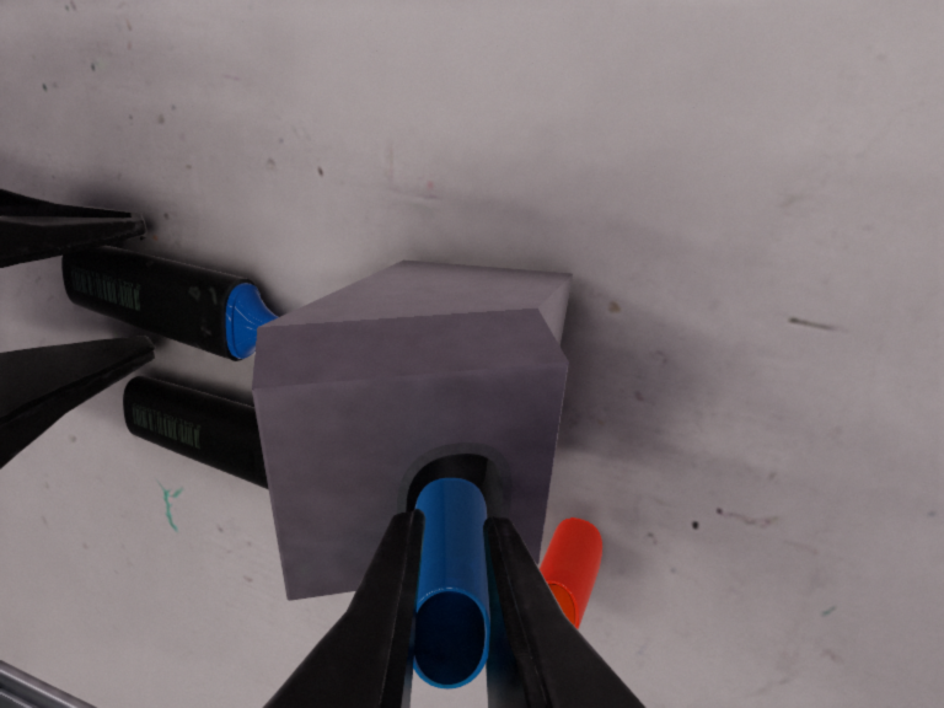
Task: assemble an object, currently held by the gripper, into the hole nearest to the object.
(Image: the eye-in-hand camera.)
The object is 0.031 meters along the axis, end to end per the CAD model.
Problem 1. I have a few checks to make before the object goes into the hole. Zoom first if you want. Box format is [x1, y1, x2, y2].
[250, 378, 580, 708]
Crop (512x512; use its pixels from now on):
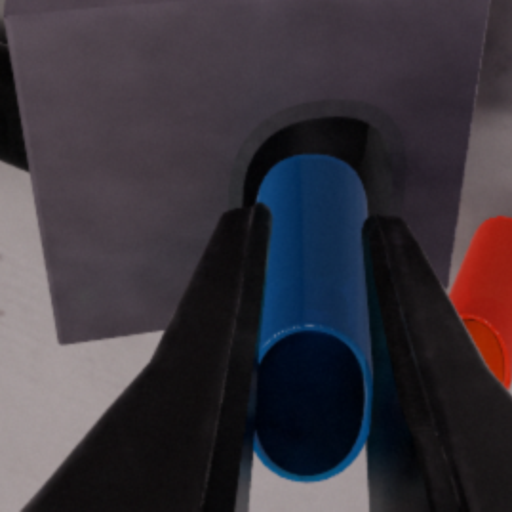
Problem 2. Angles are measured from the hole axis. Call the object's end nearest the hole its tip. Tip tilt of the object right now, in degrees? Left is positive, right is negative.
-9°
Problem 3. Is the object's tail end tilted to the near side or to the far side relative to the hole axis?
near side
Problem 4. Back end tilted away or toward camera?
toward
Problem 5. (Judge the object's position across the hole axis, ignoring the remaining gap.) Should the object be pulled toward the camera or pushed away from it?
pulled
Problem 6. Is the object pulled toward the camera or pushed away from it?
pushed
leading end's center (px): [310, 230]
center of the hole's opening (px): [317, 203]
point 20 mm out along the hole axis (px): [346, 316]
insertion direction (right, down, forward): [-0.21, -0.55, 0.81]
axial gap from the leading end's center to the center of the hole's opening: 3.5 mm
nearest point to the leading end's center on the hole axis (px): [322, 221]
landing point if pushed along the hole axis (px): [306, 212]
